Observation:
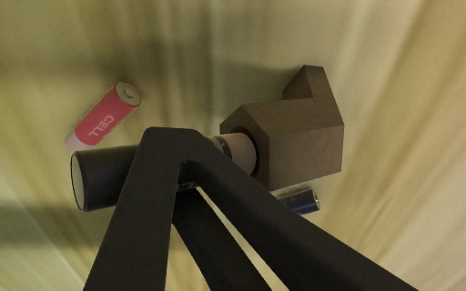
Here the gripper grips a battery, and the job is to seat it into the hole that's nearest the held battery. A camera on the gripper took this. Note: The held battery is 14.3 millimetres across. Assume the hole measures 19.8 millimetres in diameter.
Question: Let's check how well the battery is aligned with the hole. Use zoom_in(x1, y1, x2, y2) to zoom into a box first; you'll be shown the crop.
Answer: zoom_in(40, 0, 330, 290)
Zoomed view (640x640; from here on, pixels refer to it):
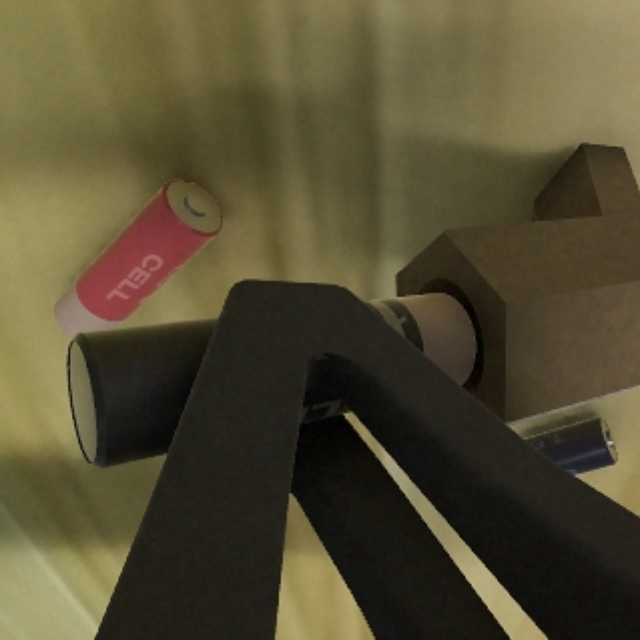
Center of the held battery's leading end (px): x=451, y=339
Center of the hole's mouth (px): x=445, y=341
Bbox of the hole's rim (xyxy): [411, 277, 483, 404]
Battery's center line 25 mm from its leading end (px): x=301, y=364
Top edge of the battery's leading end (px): x=443, y=294
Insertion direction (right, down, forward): [0.84, -0.14, 0.52]
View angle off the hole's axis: 57 degrees
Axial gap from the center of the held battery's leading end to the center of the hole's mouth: 1.3 mm
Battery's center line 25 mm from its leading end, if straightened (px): x=294, y=370
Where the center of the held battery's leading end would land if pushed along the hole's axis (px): x=458, y=338
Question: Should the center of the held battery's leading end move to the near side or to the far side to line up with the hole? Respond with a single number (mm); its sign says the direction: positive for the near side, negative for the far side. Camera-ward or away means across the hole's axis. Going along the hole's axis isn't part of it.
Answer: -3.9
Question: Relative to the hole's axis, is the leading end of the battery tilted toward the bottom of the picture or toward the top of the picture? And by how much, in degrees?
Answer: 1 degree down
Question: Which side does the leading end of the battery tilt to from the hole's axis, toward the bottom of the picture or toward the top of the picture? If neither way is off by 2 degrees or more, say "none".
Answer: none
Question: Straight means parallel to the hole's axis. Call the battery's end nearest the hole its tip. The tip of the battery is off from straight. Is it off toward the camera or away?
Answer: away
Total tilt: 6 degrees
